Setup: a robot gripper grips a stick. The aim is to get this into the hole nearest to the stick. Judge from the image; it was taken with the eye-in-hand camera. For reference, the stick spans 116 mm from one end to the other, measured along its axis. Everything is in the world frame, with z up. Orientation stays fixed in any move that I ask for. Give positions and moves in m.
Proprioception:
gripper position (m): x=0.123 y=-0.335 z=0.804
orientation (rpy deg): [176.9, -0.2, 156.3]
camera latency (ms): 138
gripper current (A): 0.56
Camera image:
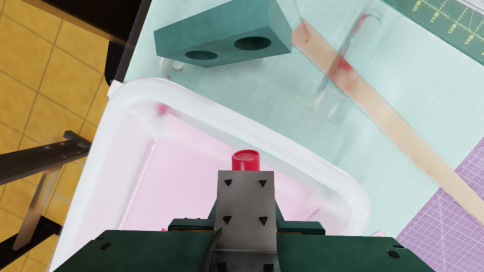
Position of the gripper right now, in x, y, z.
x=0.123 y=-0.335 z=0.804
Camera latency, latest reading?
138 ms
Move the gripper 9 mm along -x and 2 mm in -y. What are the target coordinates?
x=0.114 y=-0.337 z=0.804
